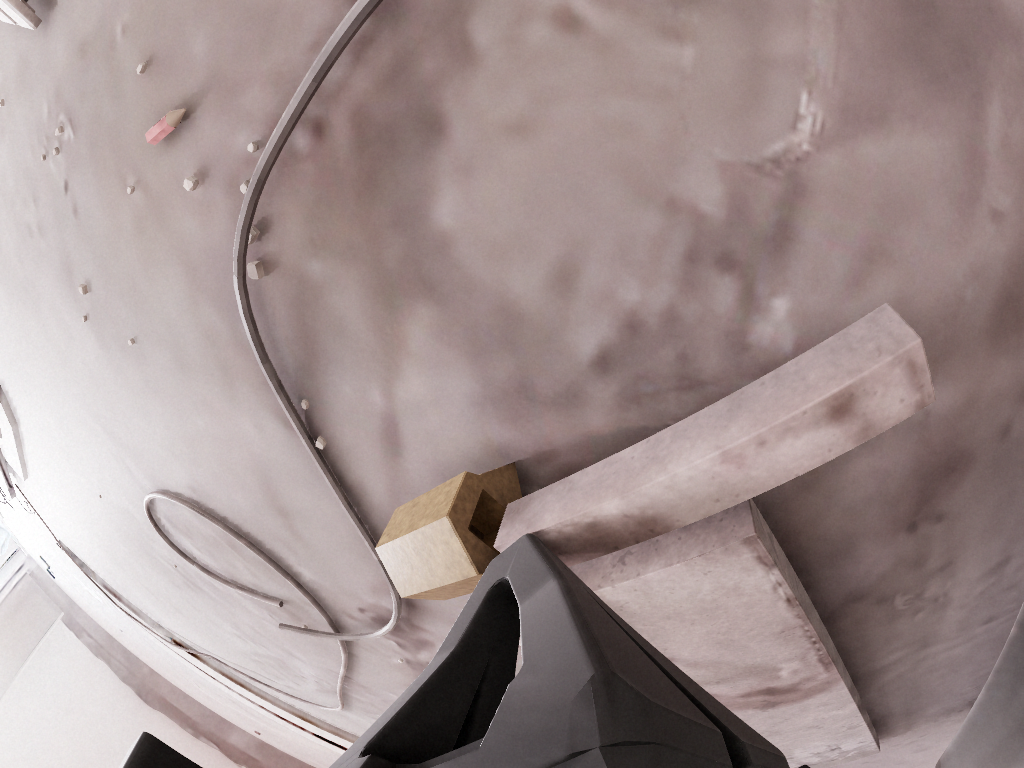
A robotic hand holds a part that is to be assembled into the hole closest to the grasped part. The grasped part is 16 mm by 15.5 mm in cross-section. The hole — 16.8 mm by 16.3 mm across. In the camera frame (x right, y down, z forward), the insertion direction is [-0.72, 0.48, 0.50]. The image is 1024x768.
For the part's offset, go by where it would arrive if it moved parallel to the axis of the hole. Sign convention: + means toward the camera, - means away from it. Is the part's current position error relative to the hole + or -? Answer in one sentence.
The error is +.

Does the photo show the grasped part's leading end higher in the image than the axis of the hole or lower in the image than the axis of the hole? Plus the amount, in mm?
Lower, 7 mm

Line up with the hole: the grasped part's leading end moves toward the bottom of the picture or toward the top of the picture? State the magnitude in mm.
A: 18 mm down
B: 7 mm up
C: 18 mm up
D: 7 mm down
B

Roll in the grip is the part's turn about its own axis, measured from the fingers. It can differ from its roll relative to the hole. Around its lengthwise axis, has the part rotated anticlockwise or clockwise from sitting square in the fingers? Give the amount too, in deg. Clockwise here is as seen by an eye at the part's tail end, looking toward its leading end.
Anticlockwise, 1°

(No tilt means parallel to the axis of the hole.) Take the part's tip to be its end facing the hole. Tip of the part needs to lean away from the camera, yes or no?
No

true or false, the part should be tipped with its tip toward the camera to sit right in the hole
true

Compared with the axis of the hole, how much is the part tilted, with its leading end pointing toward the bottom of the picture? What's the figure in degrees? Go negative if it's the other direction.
-1
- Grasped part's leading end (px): (519, 541)
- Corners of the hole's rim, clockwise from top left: (482, 488), (519, 520), (507, 561), (467, 529)
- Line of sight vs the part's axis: 50°
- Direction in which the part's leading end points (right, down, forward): [-0.71, 0.47, 0.53]
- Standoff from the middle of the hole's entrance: 10 mm
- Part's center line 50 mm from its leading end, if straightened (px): (683, 470)
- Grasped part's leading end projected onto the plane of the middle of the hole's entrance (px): (494, 550)
